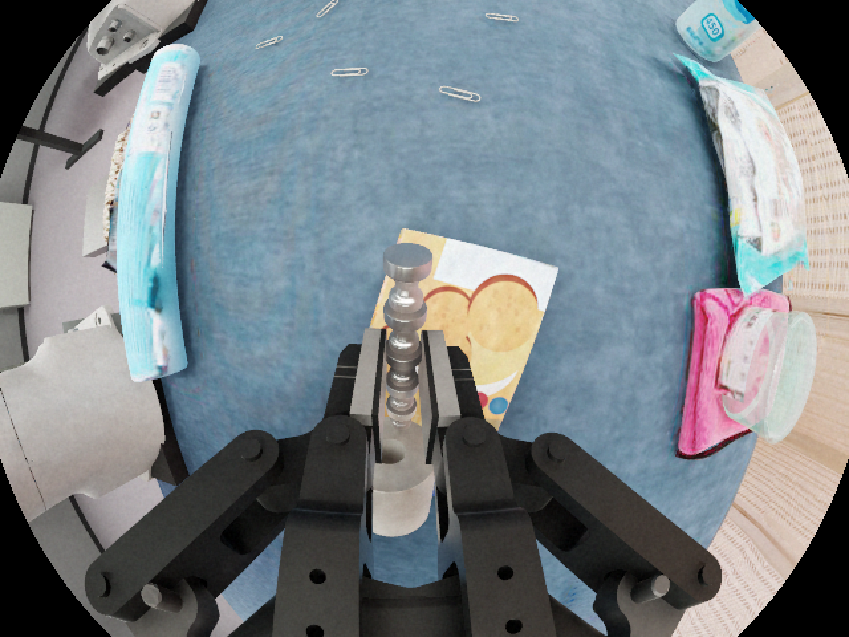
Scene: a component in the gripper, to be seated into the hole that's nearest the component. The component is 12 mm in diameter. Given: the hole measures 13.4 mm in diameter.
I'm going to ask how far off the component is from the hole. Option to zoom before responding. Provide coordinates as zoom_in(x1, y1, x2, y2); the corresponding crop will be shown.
zoom_in(290, 300, 480, 490)
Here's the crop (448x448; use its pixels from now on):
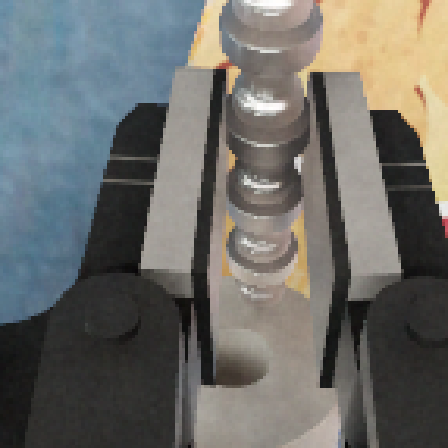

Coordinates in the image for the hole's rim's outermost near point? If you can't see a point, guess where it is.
x=233, y=388

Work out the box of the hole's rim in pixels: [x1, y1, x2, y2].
[195, 327, 272, 387]

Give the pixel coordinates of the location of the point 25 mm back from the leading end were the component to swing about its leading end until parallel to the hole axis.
x=262, y=185

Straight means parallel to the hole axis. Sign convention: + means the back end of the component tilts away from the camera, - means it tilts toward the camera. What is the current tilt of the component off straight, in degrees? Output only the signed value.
-14.0

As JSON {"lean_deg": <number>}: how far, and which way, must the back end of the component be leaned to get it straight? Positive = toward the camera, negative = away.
{"lean_deg": -14.0}

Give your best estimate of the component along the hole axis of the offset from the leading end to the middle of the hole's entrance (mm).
4.2

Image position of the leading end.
x=260, y=289

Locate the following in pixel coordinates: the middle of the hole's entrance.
x=234, y=356

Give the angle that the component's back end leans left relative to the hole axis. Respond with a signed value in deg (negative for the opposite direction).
-0.1

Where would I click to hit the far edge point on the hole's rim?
x=234, y=327

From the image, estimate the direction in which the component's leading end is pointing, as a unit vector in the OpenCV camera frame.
[-0.08, 0.74, 0.67]

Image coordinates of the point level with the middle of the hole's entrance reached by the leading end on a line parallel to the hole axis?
x=260, y=304

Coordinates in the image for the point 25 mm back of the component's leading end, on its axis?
x=263, y=213

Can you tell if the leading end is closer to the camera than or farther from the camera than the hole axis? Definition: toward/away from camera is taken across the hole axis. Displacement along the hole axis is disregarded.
Farther
